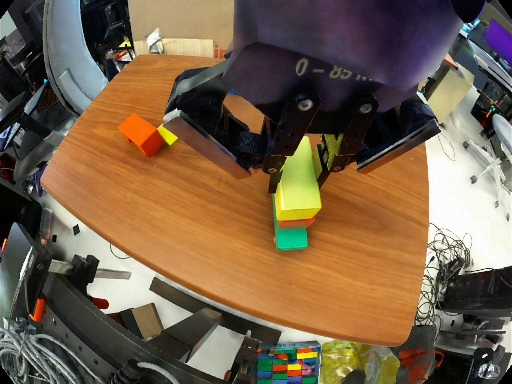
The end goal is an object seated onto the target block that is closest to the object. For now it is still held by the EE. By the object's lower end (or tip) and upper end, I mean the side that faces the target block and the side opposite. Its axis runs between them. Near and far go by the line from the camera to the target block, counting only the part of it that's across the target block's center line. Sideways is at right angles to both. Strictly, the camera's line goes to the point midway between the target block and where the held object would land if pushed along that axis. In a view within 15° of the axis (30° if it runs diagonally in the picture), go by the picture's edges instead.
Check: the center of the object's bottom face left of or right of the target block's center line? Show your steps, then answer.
Lower end at (290, 185), target block at (295, 186)
Gap along the axis ≈ 1.6 mm
Pushed straight on, it lands at (290, 186)
Its miss has a component of 5.0 px left
Scale that way ≈ 1.17 px/mm
Offset = 5.0 / 1.17 = 4.3 mm
So: left
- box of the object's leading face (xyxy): [270, 154, 312, 221]
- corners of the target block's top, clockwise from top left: (275, 156), (306, 156), (316, 219), (281, 221)
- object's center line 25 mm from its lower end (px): (295, 171)
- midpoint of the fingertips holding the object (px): (292, 181)
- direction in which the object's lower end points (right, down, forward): [0.00, 0.38, 0.93]
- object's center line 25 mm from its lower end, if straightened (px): (295, 171)
